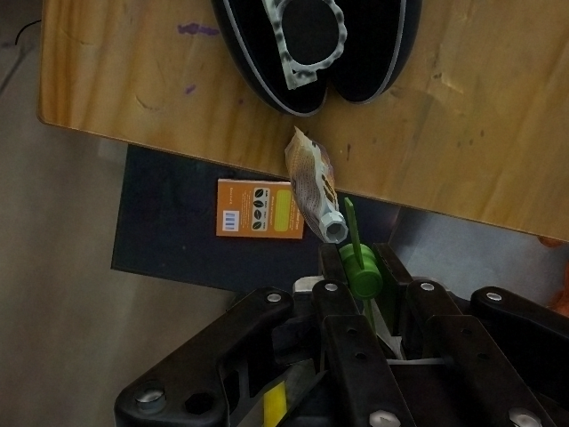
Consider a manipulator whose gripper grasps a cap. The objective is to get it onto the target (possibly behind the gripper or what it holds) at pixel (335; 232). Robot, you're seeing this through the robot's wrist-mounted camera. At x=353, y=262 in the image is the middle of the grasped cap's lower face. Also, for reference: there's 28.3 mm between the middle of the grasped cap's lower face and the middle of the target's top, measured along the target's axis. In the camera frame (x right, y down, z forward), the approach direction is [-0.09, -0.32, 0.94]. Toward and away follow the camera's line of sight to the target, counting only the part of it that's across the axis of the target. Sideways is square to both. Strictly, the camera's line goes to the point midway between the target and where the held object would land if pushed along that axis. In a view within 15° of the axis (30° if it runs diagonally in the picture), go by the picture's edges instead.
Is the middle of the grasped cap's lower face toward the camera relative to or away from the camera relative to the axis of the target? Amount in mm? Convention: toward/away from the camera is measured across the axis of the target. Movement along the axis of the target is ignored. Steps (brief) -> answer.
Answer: Leading end at x=353, y=262, target at x=335, y=232
Gap along the axis ≈ 28.3 mm
Pushed straight on, it lands at x=338, y=237
Its miss has a component of 5.6 px away from the camera
Scale that way ≈ 1.87 px/mm
Offset = 5.6 / 1.87 = 3.0 mm
So: Away, 3.0 mm
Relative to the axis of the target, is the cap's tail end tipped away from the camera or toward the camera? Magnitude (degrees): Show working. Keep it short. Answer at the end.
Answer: Leading end at x=353, y=262
20 mm back along its center line: x=367, y=286
If it were straight, that would be at x=366, y=285
The difference has a component of 0.6 px away from the camera
At about 2.3 px/mm, that's 0.6 / 2.3 = 0.3 mm
Its tail end leans asin(0.3 / 20) = 1° that way, so its leading end points toward the camera
So: Away, 1°
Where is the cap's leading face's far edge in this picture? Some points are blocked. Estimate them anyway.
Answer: x=362, y=278
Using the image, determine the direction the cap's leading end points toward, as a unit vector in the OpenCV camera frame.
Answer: [-0.10, -0.33, 0.94]
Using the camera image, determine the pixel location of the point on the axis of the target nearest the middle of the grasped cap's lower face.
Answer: x=349, y=257
